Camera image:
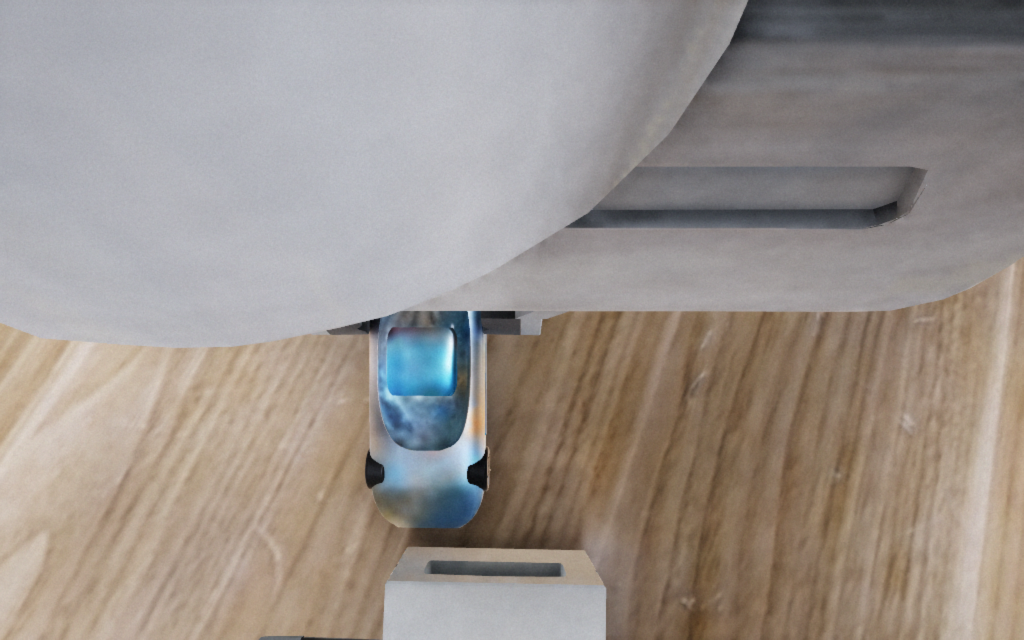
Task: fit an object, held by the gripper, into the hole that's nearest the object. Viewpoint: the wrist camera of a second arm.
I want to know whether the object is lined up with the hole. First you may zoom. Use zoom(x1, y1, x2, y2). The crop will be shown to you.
zoom(170, 200, 610, 640)
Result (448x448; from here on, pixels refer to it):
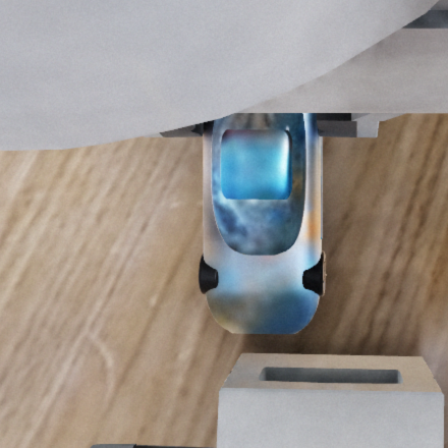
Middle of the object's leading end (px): [263, 333]
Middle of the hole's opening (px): [331, 375]
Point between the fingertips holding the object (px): [264, 109]
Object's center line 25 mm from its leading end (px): [263, 236]
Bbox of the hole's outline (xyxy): [256, 366, 405, 384]
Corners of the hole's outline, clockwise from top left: [263, 366], [399, 369], [405, 384], [256, 381]
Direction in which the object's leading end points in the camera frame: [0.00, 1.00, 0.01]
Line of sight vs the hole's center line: 76.0°
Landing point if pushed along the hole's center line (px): [262, 356]
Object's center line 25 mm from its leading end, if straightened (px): [267, 235]

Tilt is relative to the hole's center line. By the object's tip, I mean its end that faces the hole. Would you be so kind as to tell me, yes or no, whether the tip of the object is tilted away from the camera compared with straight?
Yes

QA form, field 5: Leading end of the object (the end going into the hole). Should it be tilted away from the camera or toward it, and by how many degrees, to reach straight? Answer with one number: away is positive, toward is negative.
-6.9°

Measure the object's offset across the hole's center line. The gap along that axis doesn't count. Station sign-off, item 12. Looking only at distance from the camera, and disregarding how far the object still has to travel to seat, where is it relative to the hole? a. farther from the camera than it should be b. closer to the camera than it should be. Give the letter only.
a

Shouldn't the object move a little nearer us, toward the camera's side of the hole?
Yes

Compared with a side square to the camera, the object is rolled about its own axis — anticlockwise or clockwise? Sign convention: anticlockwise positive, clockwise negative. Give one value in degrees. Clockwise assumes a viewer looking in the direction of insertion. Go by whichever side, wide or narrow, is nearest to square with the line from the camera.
-9.0

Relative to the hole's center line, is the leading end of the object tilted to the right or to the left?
Right

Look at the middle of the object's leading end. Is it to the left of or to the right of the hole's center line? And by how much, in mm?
17 mm left
